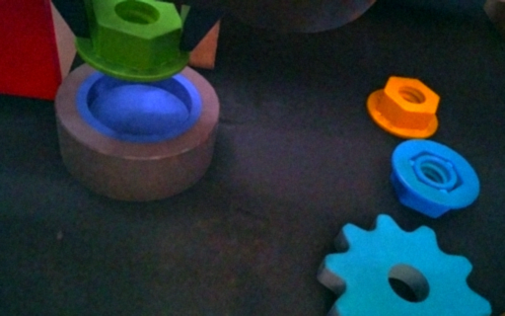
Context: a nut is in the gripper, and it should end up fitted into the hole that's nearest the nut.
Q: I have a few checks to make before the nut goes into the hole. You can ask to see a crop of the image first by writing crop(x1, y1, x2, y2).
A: crop(0, 0, 250, 250)
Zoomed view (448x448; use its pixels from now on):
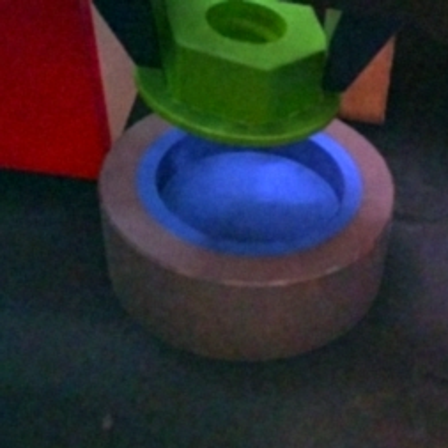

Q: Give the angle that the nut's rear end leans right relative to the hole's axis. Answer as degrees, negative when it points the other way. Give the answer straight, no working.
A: 3.7

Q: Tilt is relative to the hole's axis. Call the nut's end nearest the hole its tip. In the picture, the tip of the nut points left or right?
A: left

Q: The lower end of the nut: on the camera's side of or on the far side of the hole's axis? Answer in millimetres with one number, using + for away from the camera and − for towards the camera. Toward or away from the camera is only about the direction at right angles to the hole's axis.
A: -4

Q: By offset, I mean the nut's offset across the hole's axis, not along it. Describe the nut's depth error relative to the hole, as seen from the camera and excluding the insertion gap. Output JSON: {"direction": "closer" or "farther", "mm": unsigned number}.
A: {"direction": "closer", "mm": 4}

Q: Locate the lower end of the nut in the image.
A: [240, 86]

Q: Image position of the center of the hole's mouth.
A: [252, 178]

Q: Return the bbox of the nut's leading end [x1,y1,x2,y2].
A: [133, 31, 340, 149]

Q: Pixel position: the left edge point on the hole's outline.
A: [155, 173]

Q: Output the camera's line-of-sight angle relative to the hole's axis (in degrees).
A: 50.0

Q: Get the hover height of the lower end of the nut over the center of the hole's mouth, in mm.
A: 24

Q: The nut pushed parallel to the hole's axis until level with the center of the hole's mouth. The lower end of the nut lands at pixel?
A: [239, 190]

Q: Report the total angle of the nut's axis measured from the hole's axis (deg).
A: 3.7
